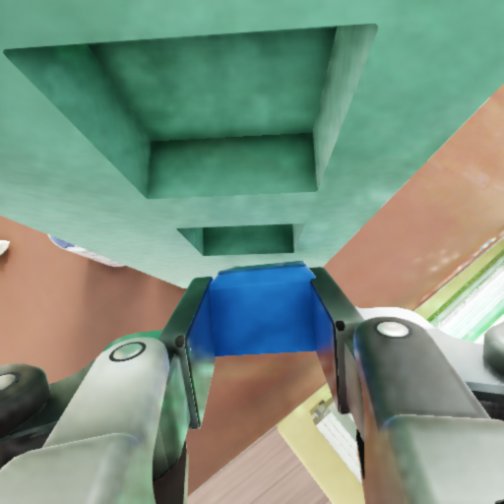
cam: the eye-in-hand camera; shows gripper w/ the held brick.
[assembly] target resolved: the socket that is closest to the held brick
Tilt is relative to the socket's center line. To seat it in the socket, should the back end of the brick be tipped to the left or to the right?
left
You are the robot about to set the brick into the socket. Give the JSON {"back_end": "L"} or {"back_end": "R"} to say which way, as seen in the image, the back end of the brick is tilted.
{"back_end": "R"}
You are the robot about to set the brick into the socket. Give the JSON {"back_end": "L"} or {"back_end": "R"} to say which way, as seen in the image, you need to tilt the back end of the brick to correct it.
{"back_end": "L"}
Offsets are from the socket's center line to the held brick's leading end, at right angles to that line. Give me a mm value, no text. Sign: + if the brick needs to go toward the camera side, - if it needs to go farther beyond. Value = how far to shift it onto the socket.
-2.1
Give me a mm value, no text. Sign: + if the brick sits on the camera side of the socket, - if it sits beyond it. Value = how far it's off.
2.1
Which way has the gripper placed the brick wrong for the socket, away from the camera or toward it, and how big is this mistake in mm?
Toward the camera, 2.1 mm.
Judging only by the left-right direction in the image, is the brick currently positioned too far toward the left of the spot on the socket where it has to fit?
No
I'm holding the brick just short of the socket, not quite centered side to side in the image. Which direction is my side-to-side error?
Rightward.
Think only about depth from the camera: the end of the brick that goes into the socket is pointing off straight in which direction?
Toward the camera
